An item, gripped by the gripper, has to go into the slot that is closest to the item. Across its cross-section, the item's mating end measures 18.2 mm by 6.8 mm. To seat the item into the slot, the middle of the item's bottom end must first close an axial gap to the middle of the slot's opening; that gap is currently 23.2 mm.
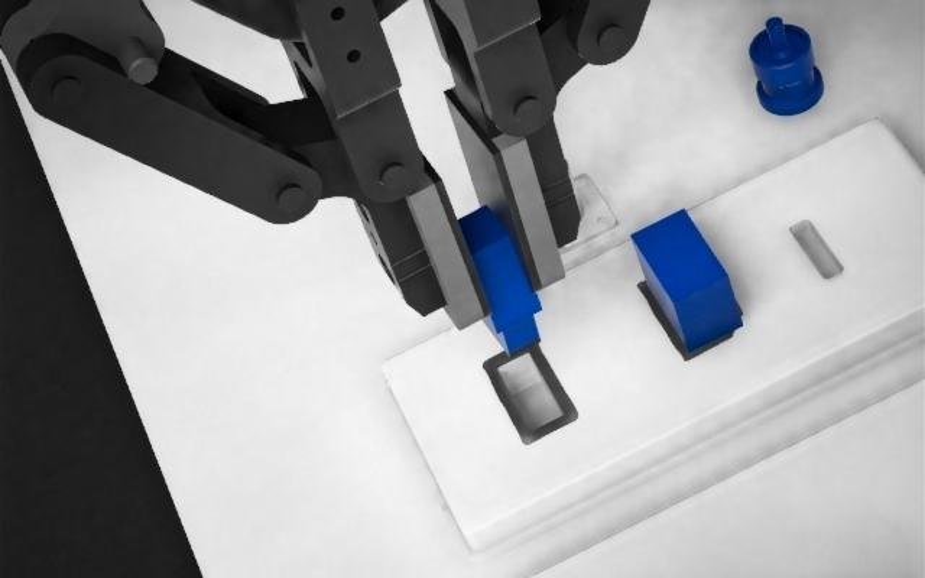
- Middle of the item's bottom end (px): [503, 320]
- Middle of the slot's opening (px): [529, 389]
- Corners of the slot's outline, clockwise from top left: [494, 365], [528, 349], [564, 414], [530, 431]
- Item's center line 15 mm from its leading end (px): [488, 269]
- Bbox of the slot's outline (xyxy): [494, 349, 564, 431]
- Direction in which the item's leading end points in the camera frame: [0.20, 0.65, 0.73]
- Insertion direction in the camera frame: [0.27, 0.62, 0.74]
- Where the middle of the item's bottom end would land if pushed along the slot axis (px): [533, 391]
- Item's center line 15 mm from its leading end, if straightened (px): [483, 272]
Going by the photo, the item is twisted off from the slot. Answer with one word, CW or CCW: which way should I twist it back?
CW
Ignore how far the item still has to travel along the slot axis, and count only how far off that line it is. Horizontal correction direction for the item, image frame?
left
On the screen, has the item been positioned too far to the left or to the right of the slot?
It has been positioned too far to the right.
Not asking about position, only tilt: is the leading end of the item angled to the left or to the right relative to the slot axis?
Left
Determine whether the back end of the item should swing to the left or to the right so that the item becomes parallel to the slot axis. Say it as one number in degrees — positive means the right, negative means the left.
-4
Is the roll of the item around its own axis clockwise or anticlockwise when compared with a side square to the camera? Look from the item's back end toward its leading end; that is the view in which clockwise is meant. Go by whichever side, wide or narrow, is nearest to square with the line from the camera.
Anticlockwise
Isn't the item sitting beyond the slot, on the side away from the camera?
No
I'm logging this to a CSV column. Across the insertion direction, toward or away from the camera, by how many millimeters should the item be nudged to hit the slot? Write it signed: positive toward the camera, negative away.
-0.9
